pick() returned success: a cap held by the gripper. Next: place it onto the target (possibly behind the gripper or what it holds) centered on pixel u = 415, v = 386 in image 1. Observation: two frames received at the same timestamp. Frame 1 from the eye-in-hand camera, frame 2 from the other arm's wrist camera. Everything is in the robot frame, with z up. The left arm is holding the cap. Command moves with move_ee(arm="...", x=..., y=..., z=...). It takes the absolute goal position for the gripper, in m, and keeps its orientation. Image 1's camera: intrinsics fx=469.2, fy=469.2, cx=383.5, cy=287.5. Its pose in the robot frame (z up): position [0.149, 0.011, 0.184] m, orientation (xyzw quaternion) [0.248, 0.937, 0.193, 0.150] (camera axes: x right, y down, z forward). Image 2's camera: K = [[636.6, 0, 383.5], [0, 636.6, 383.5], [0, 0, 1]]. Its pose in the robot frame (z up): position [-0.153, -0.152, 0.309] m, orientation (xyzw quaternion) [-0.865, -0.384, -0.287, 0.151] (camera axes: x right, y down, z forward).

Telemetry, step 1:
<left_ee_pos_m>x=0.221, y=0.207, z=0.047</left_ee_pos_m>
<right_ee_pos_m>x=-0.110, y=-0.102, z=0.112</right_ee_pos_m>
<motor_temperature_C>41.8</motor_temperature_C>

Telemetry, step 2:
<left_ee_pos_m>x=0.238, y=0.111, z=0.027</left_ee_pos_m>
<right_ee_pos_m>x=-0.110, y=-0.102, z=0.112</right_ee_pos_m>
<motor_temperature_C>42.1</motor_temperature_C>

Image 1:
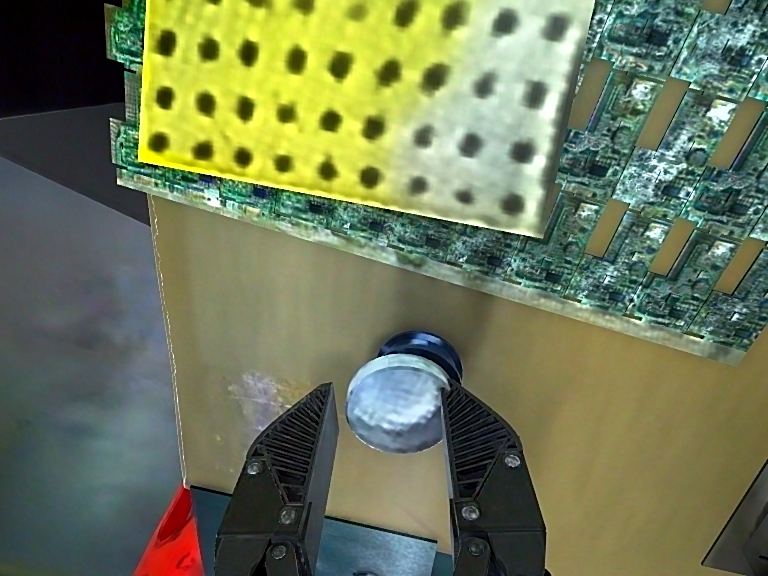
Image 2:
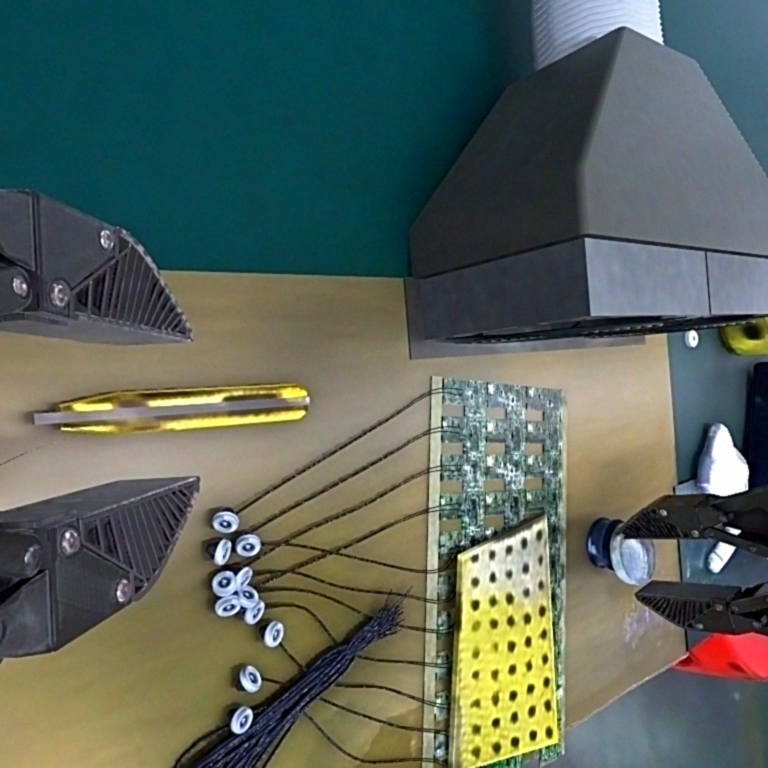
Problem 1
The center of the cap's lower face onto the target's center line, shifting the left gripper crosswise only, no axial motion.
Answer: move_ee(arm="left", x=0.234, y=0.113, z=0.027)
